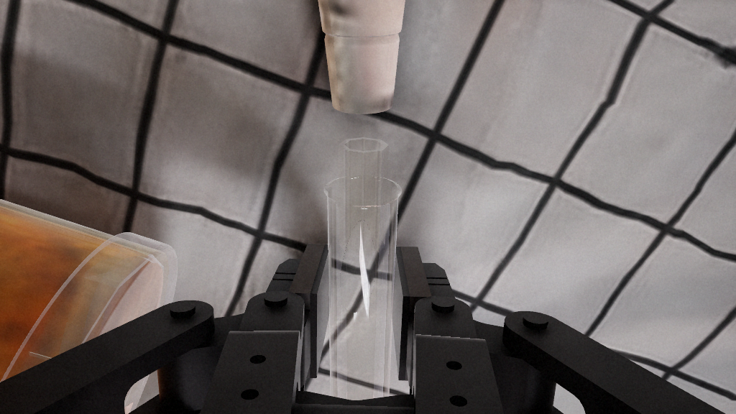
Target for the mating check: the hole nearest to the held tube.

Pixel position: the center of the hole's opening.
(362, 106)

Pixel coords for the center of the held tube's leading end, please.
(363, 144)

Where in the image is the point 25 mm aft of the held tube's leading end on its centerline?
(362, 230)

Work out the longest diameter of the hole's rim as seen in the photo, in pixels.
53

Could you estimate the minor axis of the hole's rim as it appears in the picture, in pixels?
14

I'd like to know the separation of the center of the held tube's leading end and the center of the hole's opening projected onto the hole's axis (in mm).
10.5

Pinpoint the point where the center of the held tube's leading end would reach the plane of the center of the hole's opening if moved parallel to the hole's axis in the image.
(363, 104)

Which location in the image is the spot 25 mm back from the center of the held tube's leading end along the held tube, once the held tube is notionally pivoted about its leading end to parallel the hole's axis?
(364, 229)

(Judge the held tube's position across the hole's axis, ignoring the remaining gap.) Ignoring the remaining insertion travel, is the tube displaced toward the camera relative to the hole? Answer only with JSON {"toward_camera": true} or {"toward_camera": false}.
{"toward_camera": false}

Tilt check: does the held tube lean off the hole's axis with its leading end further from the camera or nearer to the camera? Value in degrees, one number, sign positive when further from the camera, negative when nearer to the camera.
+1

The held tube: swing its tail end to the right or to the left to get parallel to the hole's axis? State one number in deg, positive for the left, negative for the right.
-1
